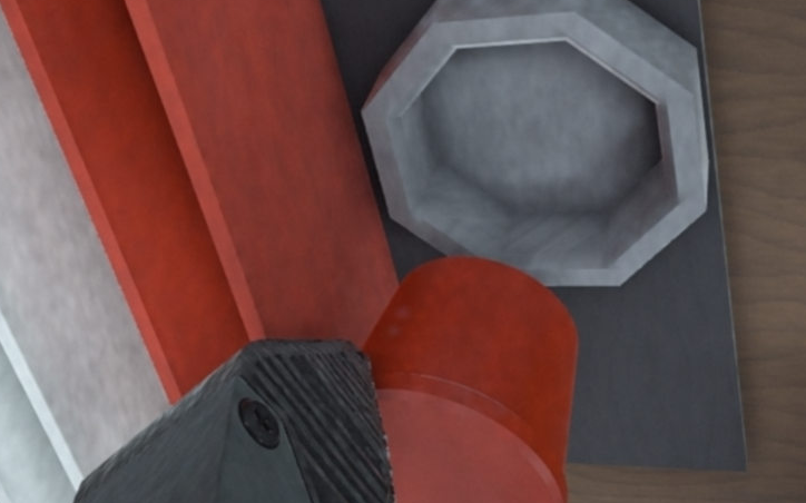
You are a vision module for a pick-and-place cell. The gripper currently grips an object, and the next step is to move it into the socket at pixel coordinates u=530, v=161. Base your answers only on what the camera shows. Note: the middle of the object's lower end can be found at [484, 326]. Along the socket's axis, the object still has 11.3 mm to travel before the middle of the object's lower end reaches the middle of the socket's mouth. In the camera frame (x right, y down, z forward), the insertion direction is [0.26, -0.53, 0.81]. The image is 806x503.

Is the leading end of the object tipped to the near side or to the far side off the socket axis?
near side
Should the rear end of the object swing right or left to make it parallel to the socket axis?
right
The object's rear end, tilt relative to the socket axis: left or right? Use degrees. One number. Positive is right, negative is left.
-3
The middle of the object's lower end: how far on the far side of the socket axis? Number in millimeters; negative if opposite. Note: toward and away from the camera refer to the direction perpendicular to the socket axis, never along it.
+28
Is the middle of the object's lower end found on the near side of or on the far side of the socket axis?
far side
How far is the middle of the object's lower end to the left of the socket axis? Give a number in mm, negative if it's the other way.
0
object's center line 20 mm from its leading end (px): [453, 416]
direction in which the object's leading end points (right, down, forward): [0.32, -0.56, 0.77]
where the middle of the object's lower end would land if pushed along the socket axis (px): [496, 282]
